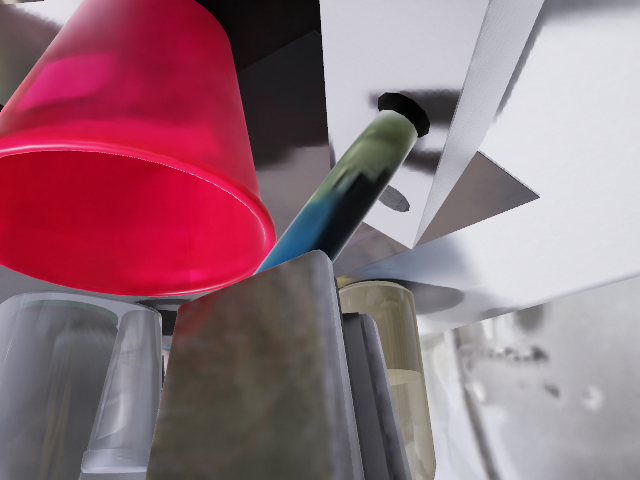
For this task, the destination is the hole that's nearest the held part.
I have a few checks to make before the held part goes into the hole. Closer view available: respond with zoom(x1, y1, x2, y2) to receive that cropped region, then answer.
zoom(260, 0, 560, 300)
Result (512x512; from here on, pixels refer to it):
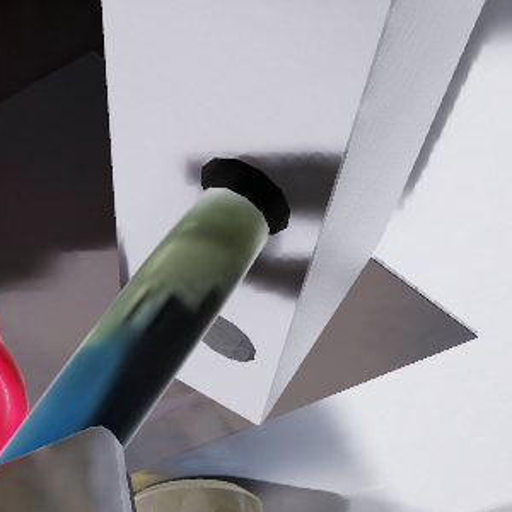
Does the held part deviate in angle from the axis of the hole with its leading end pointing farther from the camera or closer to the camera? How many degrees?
0.5° farther
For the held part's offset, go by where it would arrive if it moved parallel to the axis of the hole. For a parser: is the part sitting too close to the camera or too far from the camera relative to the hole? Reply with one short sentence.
It is too close to the camera.
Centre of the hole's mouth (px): (244, 197)
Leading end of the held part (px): (233, 217)
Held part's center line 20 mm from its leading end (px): (141, 342)
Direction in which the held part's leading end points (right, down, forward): [0.56, -0.77, 0.31]
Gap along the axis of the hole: 7 mm
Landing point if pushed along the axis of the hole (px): (262, 178)
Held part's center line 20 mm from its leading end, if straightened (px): (141, 342)
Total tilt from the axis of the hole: 0.5°
